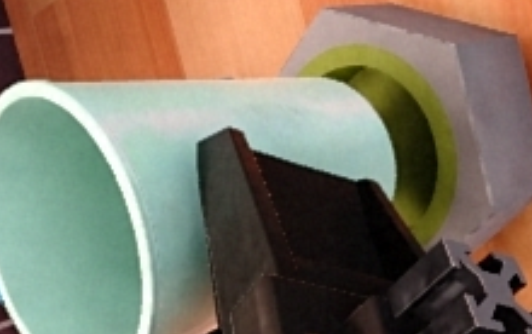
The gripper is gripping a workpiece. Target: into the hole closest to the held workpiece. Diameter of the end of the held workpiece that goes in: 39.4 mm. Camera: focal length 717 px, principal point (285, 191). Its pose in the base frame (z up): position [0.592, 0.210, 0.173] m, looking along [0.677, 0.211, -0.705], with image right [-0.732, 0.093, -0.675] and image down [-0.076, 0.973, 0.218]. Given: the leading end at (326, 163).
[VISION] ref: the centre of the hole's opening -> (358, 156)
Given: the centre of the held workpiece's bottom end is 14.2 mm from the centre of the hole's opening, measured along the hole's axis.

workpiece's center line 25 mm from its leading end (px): (245, 186)
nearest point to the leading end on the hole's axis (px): (319, 168)
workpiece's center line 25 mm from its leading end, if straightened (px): (244, 188)
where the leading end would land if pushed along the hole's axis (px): (365, 151)
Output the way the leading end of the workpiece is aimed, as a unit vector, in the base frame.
[0.01, 0.02, -1.00]
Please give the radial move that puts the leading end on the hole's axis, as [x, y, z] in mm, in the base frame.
[2.2, 1.1, 0.0]
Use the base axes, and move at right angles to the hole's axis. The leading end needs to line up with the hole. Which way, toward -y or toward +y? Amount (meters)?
0.001 m +y
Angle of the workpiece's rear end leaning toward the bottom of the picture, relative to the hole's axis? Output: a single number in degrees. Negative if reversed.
-1
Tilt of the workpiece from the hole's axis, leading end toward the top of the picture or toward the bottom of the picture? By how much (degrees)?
1° down
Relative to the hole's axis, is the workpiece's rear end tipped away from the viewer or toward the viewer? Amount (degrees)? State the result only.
1° toward
